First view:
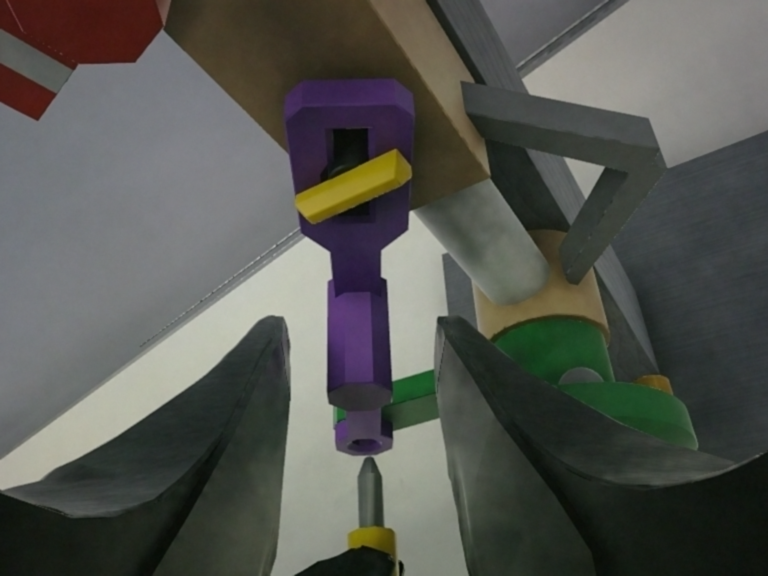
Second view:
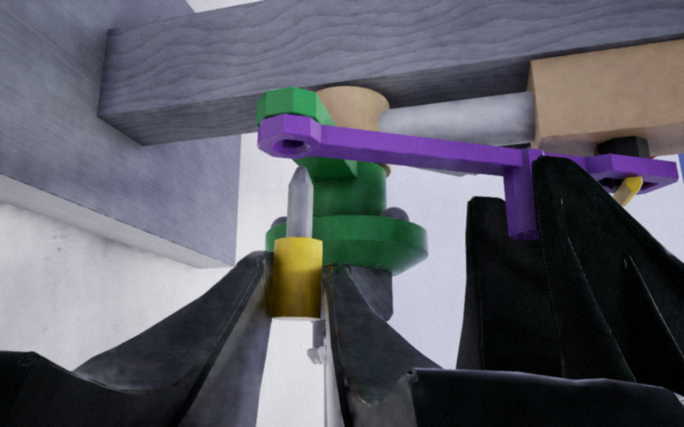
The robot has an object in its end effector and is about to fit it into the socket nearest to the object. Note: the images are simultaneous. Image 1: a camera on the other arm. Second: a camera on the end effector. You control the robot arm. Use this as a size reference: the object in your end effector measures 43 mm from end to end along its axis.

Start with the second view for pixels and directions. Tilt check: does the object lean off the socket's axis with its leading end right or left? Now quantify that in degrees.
right, 1°
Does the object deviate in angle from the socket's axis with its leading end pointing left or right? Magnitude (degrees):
right, 1°
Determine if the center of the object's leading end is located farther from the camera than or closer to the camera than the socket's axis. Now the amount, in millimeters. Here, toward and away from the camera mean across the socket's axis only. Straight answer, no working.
farther, 2.0 mm
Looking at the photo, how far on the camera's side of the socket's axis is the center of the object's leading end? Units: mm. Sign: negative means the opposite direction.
-2.0
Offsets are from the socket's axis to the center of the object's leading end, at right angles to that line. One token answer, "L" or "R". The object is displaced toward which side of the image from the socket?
R
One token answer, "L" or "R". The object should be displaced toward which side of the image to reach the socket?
L
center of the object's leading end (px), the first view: [369, 457]
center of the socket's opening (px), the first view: [364, 445]
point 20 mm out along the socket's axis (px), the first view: [366, 510]
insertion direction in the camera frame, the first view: [-0.05, -0.82, 0.57]
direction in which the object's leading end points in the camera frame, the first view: [-0.05, -0.83, 0.55]
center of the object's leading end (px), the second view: [301, 167]
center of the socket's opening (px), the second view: [290, 146]
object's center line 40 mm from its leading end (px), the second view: [296, 307]
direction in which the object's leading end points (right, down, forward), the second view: [0.01, -0.96, 0.27]
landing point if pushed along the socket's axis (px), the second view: [302, 150]
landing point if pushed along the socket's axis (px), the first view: [368, 440]
